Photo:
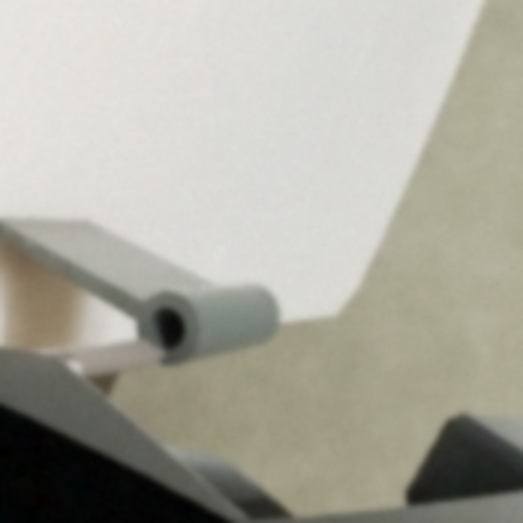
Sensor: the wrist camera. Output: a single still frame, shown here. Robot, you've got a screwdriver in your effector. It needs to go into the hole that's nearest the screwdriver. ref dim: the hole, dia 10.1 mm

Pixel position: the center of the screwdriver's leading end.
(162, 353)

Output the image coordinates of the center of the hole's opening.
(167, 328)

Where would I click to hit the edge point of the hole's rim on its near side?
(185, 324)

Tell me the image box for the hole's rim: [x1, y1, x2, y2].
[148, 307, 185, 349]

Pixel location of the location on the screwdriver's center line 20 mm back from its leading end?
(118, 357)

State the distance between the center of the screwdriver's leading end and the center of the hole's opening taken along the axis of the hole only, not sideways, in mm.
0

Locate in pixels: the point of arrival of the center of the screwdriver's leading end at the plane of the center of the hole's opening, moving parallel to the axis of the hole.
(162, 353)

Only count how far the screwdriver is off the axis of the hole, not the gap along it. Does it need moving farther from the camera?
No.

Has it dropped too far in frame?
Yes

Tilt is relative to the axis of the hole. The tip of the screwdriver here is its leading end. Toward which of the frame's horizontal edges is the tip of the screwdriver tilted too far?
Toward the bottom edge

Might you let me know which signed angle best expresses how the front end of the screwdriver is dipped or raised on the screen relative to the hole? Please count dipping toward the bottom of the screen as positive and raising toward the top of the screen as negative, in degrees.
+3°
